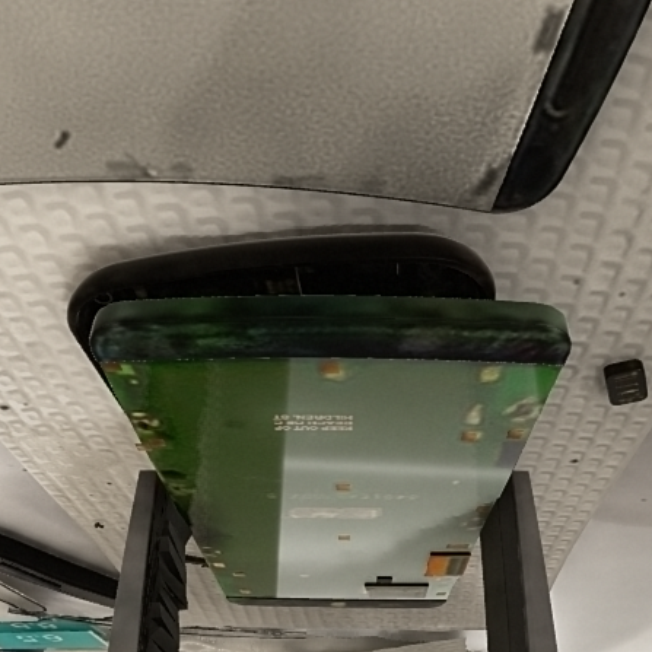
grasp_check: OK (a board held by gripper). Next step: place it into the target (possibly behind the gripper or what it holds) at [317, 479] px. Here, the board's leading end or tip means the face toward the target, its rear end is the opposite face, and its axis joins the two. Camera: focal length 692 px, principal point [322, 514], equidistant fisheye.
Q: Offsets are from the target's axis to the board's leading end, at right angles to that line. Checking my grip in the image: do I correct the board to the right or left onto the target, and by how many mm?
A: Left, 3.7 mm
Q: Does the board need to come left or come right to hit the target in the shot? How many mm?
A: Left, 3.7 mm
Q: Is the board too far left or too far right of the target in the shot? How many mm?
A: Right, 3.7 mm
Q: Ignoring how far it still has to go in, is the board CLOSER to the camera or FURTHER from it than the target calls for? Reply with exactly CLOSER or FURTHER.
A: CLOSER
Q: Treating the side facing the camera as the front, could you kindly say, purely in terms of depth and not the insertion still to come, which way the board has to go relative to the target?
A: Toward the back
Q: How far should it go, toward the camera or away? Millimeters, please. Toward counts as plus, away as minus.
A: -11.8 mm
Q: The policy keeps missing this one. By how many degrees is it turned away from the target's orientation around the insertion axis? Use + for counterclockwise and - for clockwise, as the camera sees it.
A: -5°
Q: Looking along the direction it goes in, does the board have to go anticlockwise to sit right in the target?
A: Yes
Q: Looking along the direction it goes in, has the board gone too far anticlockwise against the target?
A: No
